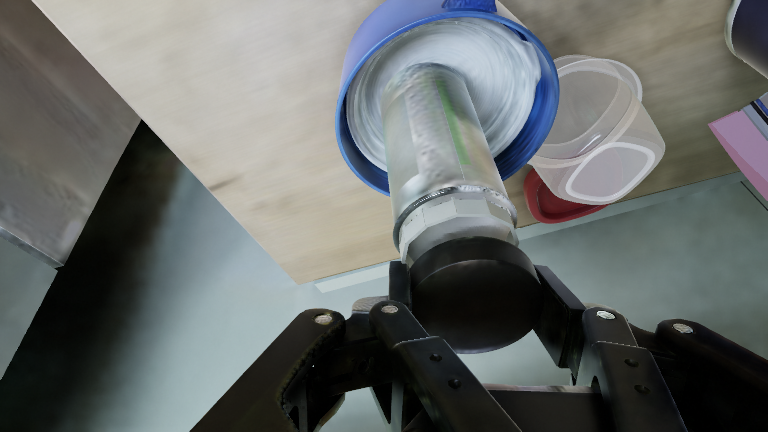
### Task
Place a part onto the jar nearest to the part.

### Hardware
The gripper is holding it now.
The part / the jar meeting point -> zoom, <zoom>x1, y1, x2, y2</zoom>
<zoom>350, 170, 560, 380</zoom>
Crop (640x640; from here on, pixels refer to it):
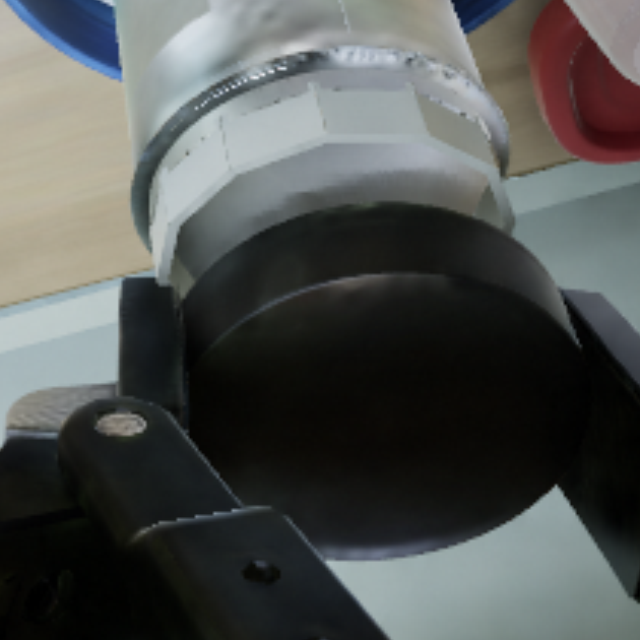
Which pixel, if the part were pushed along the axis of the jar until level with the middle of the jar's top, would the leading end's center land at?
(349, 305)
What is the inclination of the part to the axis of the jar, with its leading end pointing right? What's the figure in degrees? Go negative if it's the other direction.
1.1
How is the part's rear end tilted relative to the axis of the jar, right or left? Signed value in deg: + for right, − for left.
-1.1
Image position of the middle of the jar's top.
(333, 252)
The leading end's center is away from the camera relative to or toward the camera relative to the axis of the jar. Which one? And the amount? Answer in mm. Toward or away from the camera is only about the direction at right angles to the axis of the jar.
away, 12.3 mm
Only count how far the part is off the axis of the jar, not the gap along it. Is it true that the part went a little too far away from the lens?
Yes
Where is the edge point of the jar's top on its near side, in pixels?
(305, 139)
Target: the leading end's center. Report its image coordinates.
(363, 358)
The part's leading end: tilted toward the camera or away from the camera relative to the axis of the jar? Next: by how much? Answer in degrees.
away, 13.6°
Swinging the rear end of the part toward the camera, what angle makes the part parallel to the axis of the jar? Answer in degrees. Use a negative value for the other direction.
-13.6
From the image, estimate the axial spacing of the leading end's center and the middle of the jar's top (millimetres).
8.0 mm
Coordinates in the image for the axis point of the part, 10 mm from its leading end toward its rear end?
(376, 418)
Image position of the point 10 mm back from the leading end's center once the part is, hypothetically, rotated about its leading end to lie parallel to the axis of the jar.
(381, 429)
